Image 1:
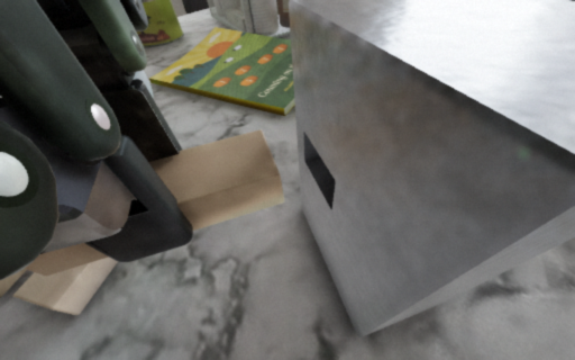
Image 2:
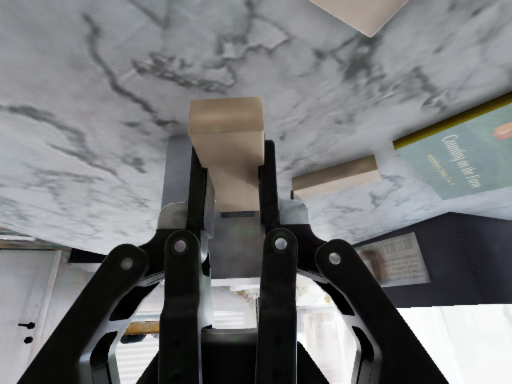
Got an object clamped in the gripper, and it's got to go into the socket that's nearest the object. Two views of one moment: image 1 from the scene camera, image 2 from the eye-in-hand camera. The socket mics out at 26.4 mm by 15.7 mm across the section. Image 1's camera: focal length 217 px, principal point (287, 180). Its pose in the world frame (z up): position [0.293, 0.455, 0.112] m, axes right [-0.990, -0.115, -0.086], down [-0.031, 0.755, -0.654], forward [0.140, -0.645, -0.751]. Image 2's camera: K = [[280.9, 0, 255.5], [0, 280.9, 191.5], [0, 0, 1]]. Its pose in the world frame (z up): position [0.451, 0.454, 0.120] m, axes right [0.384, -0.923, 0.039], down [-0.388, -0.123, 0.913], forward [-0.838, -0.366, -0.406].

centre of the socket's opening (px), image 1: (317, 169)
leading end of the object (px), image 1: (273, 164)
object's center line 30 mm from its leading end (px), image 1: (188, 188)
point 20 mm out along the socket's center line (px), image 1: (262, 185)
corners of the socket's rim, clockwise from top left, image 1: (303, 130), (335, 181), (331, 210), (304, 160)
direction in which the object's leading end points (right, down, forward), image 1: [0.95, -0.28, 0.13]
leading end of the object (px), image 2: (241, 199)
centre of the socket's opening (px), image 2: (233, 205)
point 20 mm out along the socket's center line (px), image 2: (230, 192)
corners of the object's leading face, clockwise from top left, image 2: (220, 189), (262, 187), (264, 210), (220, 212)
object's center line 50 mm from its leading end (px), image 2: (233, 153)
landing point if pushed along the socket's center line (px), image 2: (243, 208)
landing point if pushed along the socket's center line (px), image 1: (310, 153)
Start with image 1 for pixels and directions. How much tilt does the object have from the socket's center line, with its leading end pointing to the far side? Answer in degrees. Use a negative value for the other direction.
0
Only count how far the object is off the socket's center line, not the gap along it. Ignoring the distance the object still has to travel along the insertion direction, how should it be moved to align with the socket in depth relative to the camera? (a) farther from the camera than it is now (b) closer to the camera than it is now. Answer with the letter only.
b
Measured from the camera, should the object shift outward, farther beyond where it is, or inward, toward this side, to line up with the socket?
Inward
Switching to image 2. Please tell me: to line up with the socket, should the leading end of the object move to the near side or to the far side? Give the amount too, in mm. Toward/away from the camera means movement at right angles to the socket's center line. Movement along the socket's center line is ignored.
far side, 3.4 mm
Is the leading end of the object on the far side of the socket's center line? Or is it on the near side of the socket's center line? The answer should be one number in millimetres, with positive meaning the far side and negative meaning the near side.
-3.4
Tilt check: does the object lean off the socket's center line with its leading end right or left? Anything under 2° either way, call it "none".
none
